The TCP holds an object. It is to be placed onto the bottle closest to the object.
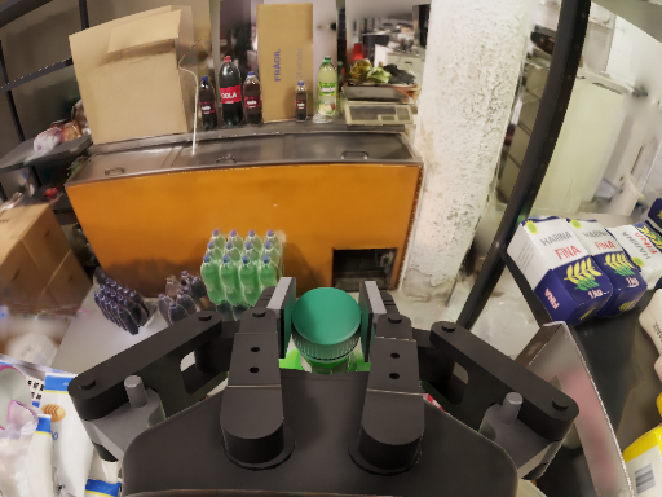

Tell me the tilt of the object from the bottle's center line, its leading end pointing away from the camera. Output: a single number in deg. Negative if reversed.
4.4
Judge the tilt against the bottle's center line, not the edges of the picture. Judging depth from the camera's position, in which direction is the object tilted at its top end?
Toward the camera's position
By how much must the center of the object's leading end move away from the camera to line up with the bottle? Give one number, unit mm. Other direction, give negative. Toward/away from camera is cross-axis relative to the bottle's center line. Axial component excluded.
0
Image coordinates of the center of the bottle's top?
(326, 348)
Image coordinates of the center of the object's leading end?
(325, 332)
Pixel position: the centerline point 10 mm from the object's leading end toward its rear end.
(326, 321)
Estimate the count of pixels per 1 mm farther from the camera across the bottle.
1.7
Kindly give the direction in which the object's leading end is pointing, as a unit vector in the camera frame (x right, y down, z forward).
[-0.03, 0.71, 0.70]
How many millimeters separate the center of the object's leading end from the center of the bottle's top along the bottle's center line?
13 mm
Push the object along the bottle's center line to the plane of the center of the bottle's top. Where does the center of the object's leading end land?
(325, 347)
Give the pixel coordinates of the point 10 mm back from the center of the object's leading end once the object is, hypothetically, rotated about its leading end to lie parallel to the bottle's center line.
(325, 320)
